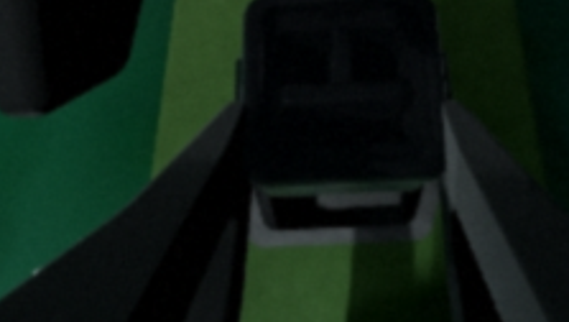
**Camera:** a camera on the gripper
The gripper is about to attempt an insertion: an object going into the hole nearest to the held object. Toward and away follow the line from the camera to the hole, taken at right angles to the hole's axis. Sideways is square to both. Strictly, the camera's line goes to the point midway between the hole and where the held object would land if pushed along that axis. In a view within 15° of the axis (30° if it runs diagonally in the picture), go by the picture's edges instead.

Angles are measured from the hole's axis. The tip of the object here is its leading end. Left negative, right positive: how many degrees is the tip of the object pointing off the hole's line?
-6°

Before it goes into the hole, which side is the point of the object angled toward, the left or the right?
It's angled toward the left.

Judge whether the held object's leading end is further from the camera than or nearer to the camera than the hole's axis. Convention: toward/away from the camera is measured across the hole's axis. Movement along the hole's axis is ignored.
Nearer

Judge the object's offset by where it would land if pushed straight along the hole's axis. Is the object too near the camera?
Yes

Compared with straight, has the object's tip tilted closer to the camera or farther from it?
Farther from the camera.

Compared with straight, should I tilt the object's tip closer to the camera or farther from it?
Closer to the camera.

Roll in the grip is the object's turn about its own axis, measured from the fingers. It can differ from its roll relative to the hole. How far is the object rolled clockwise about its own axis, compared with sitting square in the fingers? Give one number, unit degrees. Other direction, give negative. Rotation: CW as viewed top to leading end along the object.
-2

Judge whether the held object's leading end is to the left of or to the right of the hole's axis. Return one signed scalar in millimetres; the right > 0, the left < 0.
3

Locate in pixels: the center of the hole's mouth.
(338, 150)

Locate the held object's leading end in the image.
(340, 114)

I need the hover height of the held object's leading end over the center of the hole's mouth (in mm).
22 mm

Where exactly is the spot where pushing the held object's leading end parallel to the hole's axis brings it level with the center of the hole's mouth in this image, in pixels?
(356, 151)

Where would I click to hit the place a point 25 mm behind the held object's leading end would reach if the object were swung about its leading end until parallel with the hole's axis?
(315, 58)

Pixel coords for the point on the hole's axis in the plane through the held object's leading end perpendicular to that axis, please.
(319, 113)
